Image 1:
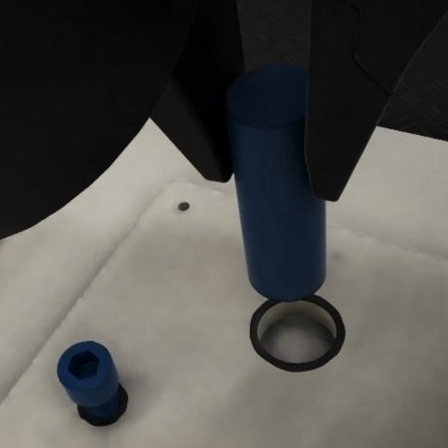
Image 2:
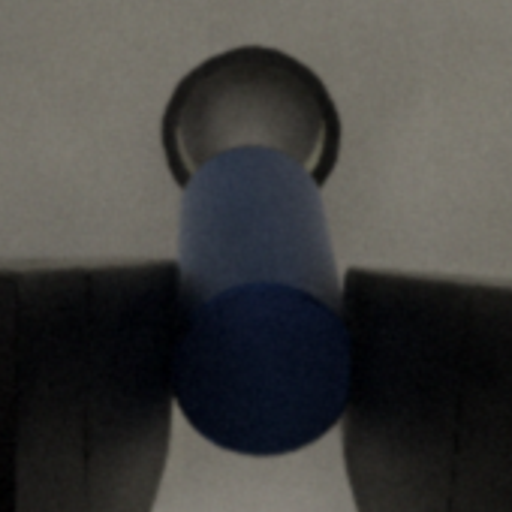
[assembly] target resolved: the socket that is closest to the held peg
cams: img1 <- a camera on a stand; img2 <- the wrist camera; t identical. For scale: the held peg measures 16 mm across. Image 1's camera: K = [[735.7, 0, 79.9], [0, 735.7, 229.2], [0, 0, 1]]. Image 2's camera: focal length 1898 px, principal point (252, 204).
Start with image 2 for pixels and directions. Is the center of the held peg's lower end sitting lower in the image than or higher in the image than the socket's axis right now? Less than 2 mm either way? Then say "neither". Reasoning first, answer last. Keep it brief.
Leading end at (251, 214), socket at (250, 134)
Gap along the axis ≈ 26.2 mm
Pushed straight in, it lands at (249, 154)
Its miss has a component of 19.9 px toward the bottom of the picture
Scale that way ≈ 7.86 px/mm
Offset = 19.9 / 7.86 = 2.5 mm
Final answer: Lower
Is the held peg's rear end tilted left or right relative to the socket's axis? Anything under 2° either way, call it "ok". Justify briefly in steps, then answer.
Leading end at (251, 214)
30 mm back along its center line: (258, 302)
If it were straight, that would be at (254, 302)
The difference has a component of 3.3 px right
At about 10.51 px/mm, that's 3.3 / 10.51 = 0.3 mm
Its rear end leans asin(0.3 / 30) = 1° that way, so its leading end points left
Final answer: ok
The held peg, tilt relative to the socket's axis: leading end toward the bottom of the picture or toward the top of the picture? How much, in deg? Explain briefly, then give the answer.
Leading end at (251, 214)
30 mm back along its center line: (258, 302)
If it were straight, that would be at (254, 302)
The difference has a component of 0.4 px toward the top of the picture
At about 9.95 px/mm, that's 0.4 / 9.95 = 0.0 mm
Its rear end leans asin(0.0 / 30) = 0° that way
Final answer: 0°
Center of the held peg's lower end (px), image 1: (286, 272)
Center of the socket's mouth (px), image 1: (296, 329)
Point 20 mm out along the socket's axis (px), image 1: (291, 280)
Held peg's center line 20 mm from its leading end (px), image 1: (281, 209)
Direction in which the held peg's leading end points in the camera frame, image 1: [0.25, 0.64, 0.73]
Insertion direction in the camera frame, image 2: [-0.01, -0.28, 0.96]
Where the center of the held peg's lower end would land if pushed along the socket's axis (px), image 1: (292, 338)
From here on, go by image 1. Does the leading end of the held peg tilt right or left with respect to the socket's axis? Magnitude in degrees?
Left, 1°
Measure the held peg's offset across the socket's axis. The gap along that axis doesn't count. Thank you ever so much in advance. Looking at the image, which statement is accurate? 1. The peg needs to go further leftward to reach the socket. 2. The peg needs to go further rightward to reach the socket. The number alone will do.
2
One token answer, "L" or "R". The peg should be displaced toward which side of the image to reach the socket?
R
